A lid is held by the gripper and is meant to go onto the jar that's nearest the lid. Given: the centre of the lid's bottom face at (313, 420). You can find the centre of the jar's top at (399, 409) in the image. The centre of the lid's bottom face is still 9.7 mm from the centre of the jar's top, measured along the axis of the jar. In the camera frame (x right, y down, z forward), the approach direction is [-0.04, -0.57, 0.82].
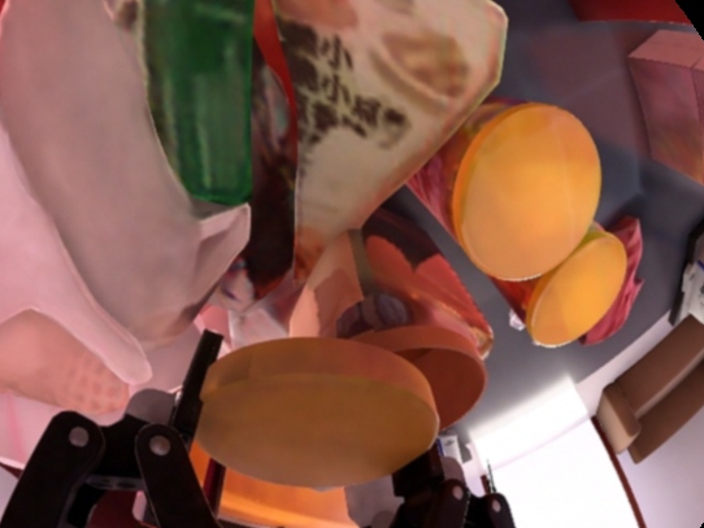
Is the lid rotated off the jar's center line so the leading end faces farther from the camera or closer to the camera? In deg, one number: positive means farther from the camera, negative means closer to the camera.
1
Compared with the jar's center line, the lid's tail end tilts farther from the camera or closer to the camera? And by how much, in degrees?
1 degree closer
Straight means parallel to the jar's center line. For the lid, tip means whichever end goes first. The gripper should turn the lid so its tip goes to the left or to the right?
So the tip goes to the left.
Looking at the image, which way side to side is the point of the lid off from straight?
Right
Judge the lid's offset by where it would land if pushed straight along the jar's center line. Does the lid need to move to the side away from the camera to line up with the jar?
Yes
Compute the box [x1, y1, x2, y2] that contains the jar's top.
[305, 344, 488, 448]
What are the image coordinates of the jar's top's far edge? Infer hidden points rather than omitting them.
(396, 446)
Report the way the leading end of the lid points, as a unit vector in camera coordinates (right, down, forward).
[-0.01, -0.55, 0.83]
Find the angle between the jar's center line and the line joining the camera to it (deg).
60
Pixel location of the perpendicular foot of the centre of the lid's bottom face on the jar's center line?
(404, 430)
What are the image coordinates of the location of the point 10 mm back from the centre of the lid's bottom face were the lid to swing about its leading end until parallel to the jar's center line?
(314, 447)
